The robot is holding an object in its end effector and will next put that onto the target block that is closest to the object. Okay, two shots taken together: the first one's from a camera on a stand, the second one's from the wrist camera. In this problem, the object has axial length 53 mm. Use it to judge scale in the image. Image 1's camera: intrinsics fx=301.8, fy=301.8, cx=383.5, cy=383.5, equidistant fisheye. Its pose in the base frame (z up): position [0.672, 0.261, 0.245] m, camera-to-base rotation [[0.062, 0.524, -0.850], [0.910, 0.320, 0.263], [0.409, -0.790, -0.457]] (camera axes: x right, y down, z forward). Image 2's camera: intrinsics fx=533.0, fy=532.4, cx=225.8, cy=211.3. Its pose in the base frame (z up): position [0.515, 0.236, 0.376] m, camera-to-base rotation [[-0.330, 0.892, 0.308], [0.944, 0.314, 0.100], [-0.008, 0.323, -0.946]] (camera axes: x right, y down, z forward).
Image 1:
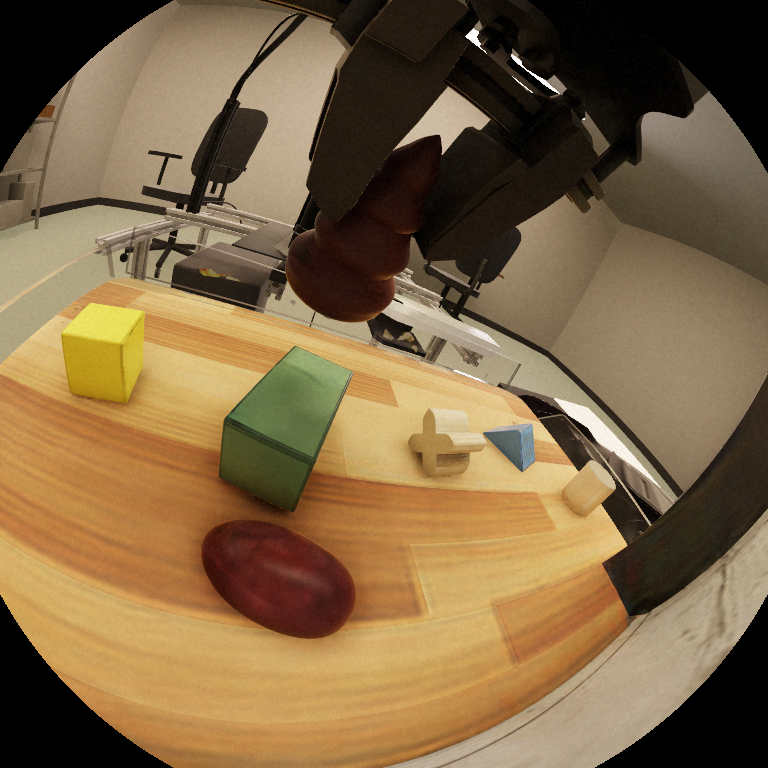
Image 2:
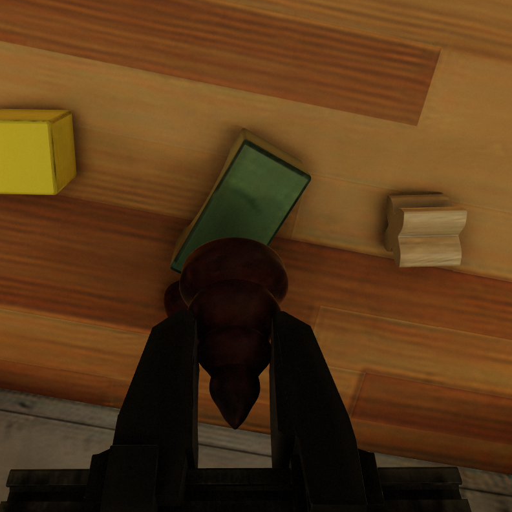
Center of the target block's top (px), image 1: x=301, y=389
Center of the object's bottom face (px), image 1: x=332, y=286
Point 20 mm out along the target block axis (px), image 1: x=318, y=341
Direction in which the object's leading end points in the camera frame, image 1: [-0.52, 0.48, 0.71]
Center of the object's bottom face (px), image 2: x=233, y=266
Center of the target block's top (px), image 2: x=238, y=225
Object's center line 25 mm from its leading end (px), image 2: x=234, y=333
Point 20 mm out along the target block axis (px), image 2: x=239, y=245
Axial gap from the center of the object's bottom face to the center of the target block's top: 38.8 mm
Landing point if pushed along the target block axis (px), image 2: x=233, y=224
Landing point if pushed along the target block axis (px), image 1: x=295, y=388

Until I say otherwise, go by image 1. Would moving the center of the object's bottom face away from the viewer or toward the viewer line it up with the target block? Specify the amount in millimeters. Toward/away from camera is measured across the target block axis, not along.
0.4 mm away

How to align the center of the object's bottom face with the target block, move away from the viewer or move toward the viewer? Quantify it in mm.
0.4 mm away

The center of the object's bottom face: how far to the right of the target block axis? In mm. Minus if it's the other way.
-2.2

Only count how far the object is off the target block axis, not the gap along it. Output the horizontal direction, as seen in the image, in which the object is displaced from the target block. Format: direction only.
left

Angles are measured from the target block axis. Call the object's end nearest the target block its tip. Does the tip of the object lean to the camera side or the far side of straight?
It leans to the far side, by 23°.

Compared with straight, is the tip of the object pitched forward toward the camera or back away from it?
The tip is pitched back away from the camera.

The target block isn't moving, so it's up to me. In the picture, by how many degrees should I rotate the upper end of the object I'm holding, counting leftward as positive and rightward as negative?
8°

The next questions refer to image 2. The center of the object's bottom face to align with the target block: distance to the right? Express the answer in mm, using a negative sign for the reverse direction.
2.2

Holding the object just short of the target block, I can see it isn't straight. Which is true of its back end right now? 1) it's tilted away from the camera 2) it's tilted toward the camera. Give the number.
1

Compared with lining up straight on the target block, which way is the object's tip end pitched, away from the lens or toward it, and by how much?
Toward the lens, 24°
